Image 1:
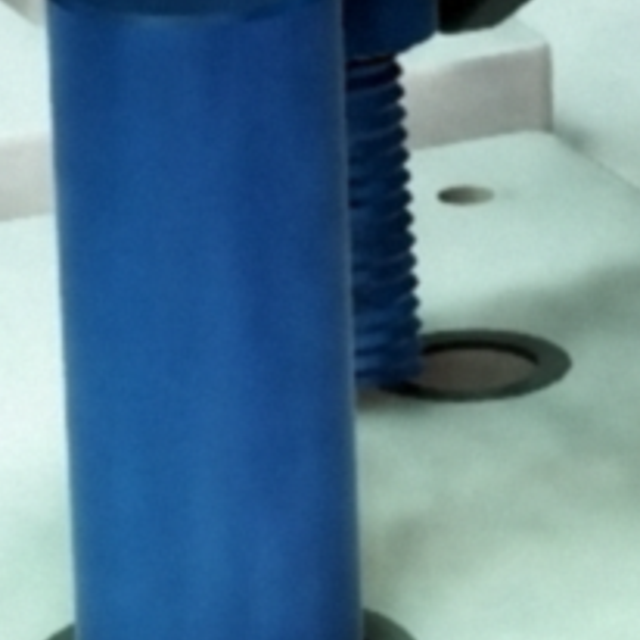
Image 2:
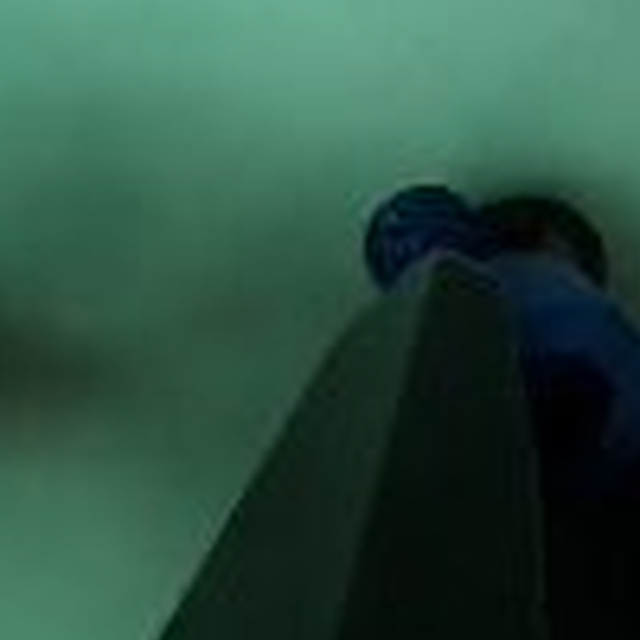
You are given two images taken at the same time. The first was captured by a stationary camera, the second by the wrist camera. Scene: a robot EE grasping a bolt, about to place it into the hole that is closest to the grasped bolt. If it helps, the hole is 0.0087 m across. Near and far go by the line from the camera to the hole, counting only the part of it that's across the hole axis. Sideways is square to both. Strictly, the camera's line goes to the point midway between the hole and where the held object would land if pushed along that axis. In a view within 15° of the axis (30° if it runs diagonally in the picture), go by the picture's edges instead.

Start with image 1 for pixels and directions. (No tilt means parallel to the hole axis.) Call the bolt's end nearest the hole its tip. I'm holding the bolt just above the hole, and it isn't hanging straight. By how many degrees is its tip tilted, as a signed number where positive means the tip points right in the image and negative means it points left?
2.4°

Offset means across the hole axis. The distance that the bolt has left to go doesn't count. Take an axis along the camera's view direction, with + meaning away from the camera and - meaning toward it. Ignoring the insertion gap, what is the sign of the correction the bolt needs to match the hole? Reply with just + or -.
+

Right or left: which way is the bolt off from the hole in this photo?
It's off to the left.

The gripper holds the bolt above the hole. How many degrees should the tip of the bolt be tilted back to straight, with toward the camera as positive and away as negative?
-6.7°
